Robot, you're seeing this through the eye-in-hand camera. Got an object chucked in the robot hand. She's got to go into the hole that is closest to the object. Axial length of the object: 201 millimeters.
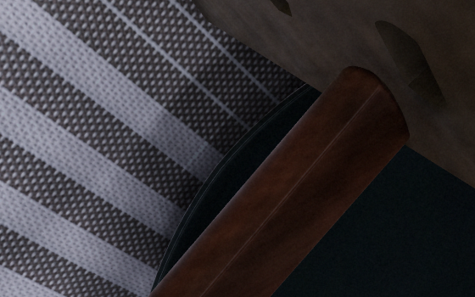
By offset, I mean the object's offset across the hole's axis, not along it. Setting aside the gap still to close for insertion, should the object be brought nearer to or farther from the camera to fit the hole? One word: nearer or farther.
nearer

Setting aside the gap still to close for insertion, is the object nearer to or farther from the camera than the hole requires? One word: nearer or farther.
farther

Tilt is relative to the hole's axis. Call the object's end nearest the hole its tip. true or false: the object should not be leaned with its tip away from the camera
true

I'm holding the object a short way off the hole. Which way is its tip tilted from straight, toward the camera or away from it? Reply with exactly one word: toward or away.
away

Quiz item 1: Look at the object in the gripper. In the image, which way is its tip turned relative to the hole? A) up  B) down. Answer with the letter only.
A

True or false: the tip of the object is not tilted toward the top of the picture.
False

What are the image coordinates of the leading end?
(385, 93)

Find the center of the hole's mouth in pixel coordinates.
(411, 65)

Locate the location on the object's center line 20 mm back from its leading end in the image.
(307, 184)

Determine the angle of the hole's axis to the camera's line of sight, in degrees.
72

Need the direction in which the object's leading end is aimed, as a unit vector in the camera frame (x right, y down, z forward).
[0.64, -0.76, 0.11]

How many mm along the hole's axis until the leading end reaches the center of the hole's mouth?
4 mm

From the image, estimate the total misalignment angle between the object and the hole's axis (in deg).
7
